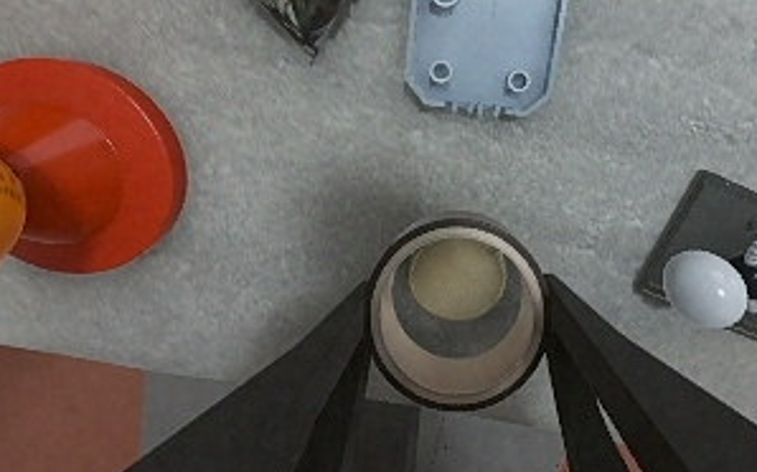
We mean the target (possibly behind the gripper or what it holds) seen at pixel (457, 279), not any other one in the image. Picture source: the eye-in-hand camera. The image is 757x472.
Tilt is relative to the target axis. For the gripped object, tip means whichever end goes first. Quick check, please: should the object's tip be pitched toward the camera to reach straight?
Yes

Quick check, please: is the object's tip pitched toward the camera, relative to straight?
No

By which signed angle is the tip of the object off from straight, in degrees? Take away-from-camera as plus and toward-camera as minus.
+14°
